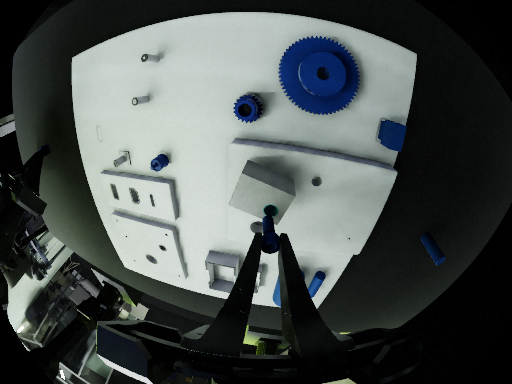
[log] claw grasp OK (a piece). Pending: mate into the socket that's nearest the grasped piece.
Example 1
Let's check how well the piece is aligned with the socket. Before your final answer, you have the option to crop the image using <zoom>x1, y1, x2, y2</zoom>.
<zoom>220, 160, 320, 260</zoom>
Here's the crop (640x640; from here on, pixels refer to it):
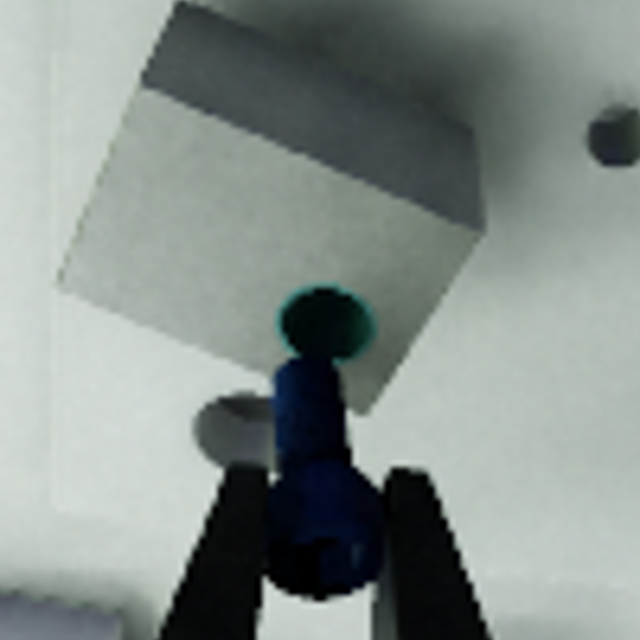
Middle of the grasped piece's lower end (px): (305, 379)
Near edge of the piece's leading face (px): (309, 351)
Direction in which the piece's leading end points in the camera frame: [-0.02, -0.52, 0.85]
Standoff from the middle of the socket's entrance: 5 mm
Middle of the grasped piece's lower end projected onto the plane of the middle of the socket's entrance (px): (309, 354)
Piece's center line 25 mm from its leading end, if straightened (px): (285, 530)
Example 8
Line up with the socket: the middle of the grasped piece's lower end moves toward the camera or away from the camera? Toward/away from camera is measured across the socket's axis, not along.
Toward
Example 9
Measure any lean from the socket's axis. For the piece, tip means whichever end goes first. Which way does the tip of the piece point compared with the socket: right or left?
Left
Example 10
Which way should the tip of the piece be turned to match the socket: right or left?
Right
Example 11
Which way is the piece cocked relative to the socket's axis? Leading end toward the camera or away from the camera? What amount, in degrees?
Toward, 1.2°
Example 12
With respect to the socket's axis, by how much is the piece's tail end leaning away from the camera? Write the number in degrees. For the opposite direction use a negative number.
1.2
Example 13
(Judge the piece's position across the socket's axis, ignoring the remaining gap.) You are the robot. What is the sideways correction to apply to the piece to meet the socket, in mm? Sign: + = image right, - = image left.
+2 mm
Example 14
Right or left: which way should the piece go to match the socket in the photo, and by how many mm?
Right, 2 mm
